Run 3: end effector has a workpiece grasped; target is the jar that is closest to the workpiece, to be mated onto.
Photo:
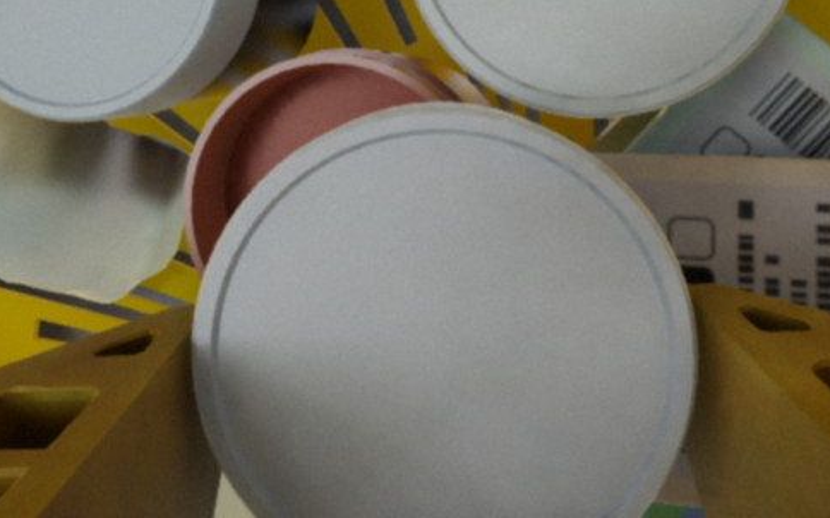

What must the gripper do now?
Tilt the workpiece's back end 8 degrees to the left, pivoting on its leading end. Move the workpiece 19.2 mm to the left and 9.4 mm toward the top of the picture. Then push it straight on.

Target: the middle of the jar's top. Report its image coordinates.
[329, 212]

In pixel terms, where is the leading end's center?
[440, 316]

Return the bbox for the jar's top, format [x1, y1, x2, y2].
[183, 55, 487, 367]

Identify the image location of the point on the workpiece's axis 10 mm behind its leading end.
[440, 345]

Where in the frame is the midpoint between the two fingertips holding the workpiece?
[440, 326]

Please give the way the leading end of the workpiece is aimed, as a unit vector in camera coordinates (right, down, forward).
[0.05, -0.04, 1.00]

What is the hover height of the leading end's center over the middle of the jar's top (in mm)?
16.2 mm

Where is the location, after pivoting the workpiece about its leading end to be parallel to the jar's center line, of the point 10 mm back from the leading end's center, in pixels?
[428, 345]

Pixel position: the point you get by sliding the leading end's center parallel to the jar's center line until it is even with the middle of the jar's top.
[454, 280]

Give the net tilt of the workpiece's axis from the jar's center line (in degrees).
8 degrees

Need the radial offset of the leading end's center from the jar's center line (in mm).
21.4 mm
